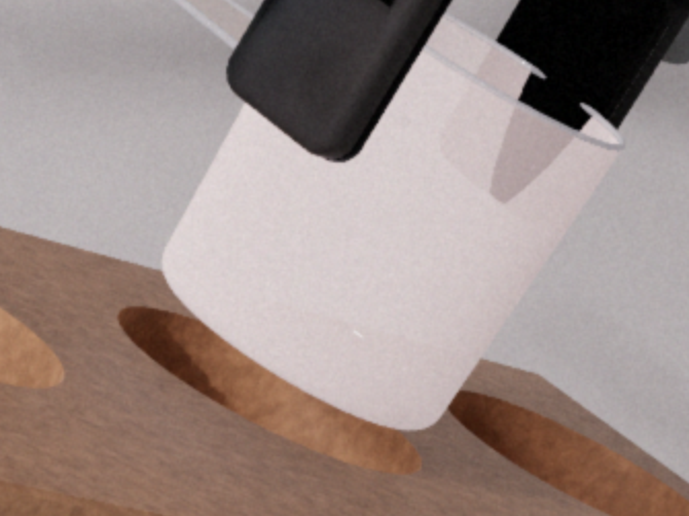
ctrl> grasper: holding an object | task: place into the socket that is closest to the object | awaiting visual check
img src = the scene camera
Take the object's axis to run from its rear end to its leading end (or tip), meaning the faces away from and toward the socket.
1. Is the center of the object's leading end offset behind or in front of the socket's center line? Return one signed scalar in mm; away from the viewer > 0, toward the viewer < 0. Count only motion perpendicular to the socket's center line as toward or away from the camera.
+0.3
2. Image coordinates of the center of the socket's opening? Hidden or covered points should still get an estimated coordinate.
x=270, y=389
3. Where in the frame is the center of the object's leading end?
x=291, y=350
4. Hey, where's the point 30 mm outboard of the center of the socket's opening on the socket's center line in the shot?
x=369, y=196
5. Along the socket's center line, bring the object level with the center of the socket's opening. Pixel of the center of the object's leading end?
x=272, y=389
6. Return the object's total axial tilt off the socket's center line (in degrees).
4
